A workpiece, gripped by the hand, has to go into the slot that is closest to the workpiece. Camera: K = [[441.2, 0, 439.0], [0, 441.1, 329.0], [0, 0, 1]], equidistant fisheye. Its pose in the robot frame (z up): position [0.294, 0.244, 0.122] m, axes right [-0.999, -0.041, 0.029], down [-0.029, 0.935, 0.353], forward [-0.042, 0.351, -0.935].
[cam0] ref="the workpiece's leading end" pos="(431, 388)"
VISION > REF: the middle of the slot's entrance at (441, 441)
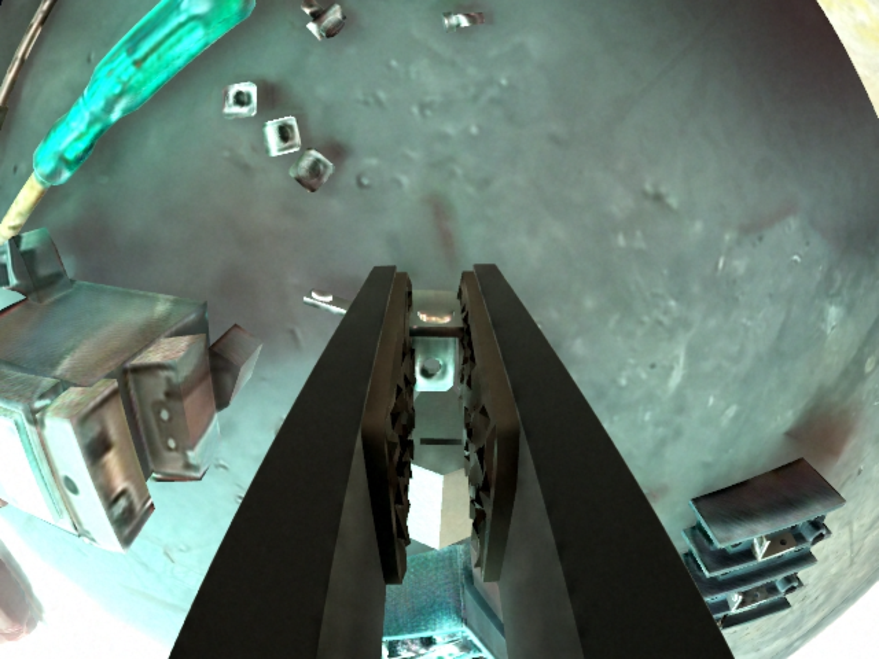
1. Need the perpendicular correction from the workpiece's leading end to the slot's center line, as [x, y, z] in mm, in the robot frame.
[-2.7, 0.0, -0.3]

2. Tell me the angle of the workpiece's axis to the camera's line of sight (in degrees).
54°

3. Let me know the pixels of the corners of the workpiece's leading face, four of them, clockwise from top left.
(410, 385), (452, 385), (452, 391), (409, 390)

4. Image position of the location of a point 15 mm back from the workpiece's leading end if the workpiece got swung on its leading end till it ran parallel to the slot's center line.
(433, 321)

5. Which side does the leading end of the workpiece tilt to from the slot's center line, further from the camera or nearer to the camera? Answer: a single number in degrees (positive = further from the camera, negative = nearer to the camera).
8

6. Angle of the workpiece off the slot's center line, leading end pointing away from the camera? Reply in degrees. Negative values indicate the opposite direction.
8

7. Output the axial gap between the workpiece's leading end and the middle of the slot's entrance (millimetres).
14.0 mm

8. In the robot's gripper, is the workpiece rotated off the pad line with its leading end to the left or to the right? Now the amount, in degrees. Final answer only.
Left, 3°

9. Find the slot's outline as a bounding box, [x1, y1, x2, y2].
[419, 438, 462, 445]

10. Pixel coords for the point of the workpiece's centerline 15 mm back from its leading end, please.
(433, 325)

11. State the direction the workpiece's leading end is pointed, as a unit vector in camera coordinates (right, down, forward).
[-0.04, 0.88, 0.47]

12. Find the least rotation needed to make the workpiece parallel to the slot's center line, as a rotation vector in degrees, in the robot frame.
[8, 0, 0]

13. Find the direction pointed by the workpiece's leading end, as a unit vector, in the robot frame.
[-0.01, 0.99, -0.13]

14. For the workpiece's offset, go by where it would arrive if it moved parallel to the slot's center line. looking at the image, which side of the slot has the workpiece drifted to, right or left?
left

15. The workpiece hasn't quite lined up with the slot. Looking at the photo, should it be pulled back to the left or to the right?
It should be pulled back to the right.

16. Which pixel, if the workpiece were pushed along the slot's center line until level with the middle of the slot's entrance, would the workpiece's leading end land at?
(429, 442)

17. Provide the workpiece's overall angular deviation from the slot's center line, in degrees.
8°
